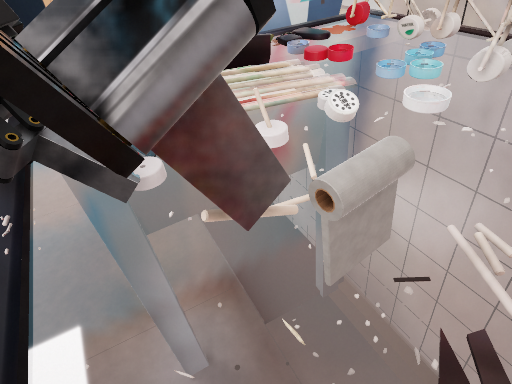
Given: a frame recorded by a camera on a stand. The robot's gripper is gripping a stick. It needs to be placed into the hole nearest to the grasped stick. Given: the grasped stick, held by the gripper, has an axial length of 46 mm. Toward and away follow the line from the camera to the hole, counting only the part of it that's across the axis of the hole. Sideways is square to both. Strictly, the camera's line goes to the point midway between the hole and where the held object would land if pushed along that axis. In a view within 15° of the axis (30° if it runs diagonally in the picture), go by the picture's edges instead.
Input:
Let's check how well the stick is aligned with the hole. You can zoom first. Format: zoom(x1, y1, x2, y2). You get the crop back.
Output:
zoom(230, 150, 350, 270)
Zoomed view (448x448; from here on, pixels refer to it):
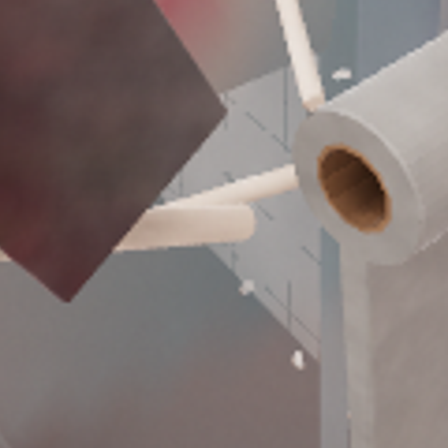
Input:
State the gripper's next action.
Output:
Tilt the stick's back end 18 deg down in the image and 22 deg away from the camera, pivoting on its leading end. Shift the stick 3 mm down in the image and 5 mm towards the camera. Then slide it straight in.
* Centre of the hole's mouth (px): (353, 189)
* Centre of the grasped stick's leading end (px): (244, 221)
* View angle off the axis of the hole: 55 deg
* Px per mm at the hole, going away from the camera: 5.1
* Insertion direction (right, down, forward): [0.79, -0.44, 0.44]
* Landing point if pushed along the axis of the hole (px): (314, 178)
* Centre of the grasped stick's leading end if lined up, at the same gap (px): (282, 234)
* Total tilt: 28 deg
